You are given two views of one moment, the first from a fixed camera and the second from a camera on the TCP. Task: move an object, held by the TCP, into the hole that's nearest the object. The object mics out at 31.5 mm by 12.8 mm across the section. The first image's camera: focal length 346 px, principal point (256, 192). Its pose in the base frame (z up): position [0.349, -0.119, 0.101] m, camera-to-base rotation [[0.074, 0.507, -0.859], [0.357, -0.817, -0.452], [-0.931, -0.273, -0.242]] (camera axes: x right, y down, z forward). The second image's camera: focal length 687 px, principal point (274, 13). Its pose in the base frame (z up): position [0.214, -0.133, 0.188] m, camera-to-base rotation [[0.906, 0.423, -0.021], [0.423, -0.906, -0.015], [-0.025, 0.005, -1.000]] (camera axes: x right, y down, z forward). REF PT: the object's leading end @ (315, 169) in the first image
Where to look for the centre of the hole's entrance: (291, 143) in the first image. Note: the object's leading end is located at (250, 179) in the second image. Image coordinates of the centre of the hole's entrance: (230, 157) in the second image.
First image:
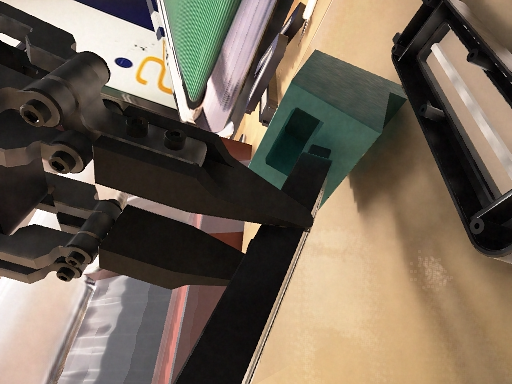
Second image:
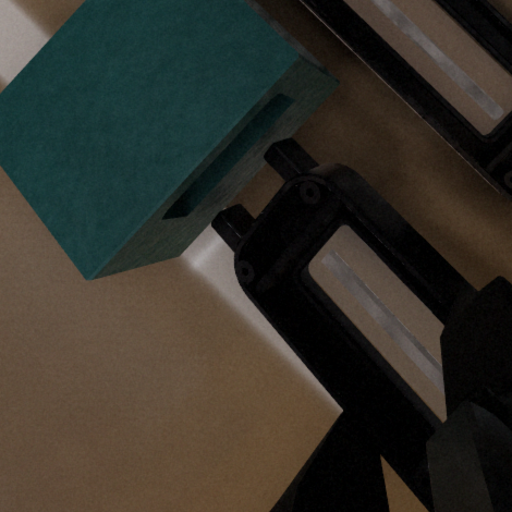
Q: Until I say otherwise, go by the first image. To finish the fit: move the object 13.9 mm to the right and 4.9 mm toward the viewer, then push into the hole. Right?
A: No. That move goes the wrong way. Twist the object 16.5 deg clockwise, as seen from its back end. Shift the object 13.9 mm to the left and 4.9 mm toward the viewer. Then slide it straight in.
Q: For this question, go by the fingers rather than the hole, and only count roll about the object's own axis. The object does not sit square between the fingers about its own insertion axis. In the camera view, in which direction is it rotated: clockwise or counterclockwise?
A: Counterclockwise
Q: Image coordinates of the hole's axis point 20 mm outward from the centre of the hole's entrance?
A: (276, 170)
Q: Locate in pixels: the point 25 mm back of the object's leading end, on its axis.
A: (298, 206)
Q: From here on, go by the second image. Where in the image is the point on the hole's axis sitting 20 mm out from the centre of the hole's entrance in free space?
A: (302, 236)
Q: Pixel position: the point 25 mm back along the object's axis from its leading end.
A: (334, 271)
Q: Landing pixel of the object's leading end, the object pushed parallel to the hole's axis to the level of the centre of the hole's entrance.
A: (241, 170)
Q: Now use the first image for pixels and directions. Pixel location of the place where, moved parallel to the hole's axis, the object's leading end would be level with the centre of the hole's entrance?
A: (316, 166)
